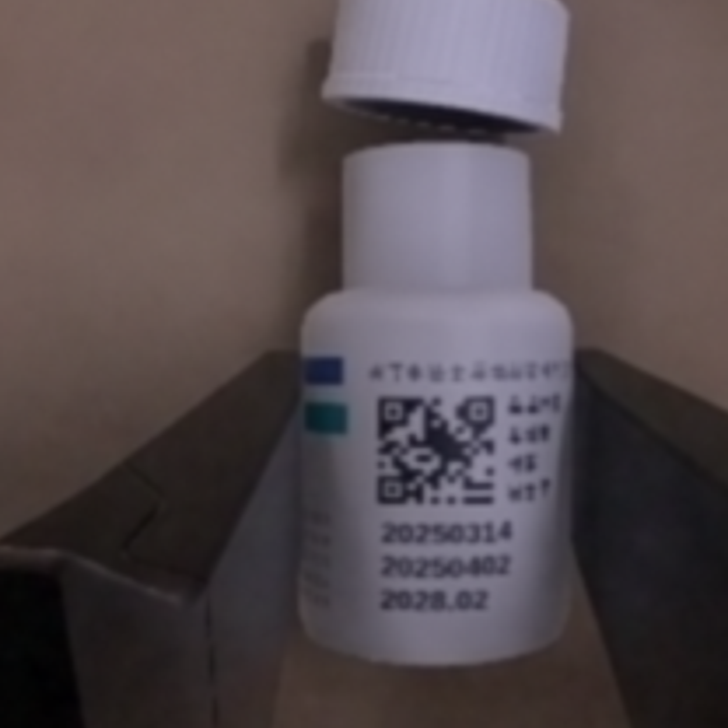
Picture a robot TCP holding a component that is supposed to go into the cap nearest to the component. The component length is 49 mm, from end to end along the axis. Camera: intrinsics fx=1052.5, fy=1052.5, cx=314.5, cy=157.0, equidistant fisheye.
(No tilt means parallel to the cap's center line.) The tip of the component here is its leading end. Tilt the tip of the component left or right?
Right
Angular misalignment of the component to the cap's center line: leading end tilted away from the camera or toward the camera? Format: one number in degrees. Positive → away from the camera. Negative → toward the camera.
8
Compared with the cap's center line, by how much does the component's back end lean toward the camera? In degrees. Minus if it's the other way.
8
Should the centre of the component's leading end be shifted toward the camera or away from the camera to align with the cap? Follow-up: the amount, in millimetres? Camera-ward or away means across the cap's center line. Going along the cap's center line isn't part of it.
Can't tell exactly from this view: probably between 7.0 mm toward and 10.0 mm away. I'd look again from closer, or from another side.
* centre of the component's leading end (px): (436, 161)
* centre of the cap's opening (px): (440, 117)
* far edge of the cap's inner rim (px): (439, 125)
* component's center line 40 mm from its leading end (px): (435, 555)
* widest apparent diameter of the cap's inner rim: 205 px
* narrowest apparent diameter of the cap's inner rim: 19 px
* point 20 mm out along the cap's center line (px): (412, 309)
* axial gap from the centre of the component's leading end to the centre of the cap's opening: 4.6 mm
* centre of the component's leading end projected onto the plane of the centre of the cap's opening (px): (442, 117)
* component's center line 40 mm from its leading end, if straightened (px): (377, 537)
